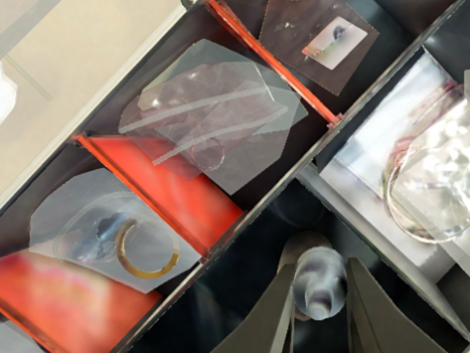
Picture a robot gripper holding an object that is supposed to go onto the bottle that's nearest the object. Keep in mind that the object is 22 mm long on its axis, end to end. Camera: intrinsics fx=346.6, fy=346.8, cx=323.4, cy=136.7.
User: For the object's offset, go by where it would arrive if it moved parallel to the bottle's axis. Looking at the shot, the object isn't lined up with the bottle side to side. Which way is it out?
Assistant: Right
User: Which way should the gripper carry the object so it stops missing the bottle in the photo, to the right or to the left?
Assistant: It should carry it to the left.
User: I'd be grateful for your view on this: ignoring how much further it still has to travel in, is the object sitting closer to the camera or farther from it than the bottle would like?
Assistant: closer
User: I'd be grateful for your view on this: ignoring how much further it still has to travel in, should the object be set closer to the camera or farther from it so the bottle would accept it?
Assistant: farther
